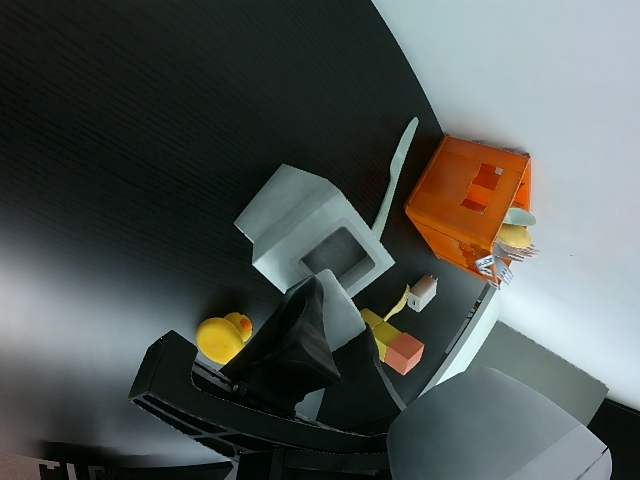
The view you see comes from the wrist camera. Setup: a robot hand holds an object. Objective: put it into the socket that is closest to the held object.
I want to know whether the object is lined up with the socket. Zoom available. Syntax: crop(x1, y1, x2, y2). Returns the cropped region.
crop(220, 190, 400, 370)
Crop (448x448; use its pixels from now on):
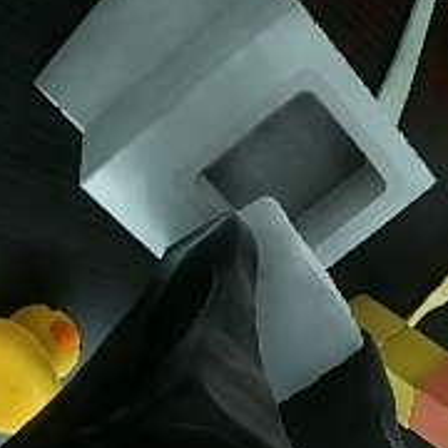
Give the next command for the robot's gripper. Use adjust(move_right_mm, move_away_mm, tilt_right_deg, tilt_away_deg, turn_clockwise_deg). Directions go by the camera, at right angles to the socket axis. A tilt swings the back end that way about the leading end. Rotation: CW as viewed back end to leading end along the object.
adjust(18.8, -13.5, -4, 2, -7)
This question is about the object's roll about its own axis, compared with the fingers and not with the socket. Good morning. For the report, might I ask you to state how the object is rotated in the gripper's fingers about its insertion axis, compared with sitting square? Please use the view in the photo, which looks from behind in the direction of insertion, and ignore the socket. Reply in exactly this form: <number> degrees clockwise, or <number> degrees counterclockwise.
9 degrees clockwise
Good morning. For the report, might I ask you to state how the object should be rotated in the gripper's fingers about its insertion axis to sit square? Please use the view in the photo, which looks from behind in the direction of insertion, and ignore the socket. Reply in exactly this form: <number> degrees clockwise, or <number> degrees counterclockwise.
9 degrees counterclockwise
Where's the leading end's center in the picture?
(245, 275)
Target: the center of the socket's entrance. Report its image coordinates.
(293, 185)
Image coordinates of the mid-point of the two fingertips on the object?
(264, 289)
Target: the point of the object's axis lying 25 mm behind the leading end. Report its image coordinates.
(272, 334)
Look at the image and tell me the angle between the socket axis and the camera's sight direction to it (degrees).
30°
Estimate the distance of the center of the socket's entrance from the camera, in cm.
17.3 cm
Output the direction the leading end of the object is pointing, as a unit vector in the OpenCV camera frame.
[-0.23, -0.32, 0.92]
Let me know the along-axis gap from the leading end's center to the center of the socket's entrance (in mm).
8 mm
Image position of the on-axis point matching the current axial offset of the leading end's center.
(301, 200)
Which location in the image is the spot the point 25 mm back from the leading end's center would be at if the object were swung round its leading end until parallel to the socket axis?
(266, 339)
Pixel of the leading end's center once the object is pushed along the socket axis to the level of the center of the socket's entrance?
(240, 257)
